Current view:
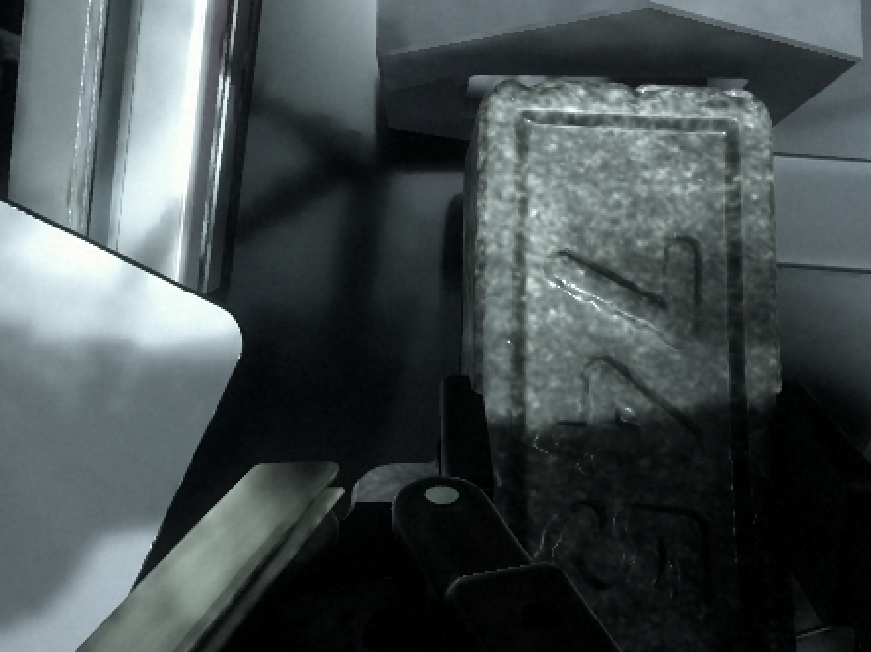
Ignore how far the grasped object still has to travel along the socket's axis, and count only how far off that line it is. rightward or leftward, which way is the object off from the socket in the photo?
rightward

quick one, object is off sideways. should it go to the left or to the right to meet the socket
to the left

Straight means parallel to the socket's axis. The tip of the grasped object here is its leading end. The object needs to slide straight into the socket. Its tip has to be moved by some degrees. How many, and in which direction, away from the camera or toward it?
5.0 degrees, toward the camera.

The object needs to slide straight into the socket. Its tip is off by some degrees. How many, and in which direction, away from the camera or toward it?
5.0 degrees, away from the camera.

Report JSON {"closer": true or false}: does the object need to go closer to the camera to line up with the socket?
{"closer": false}
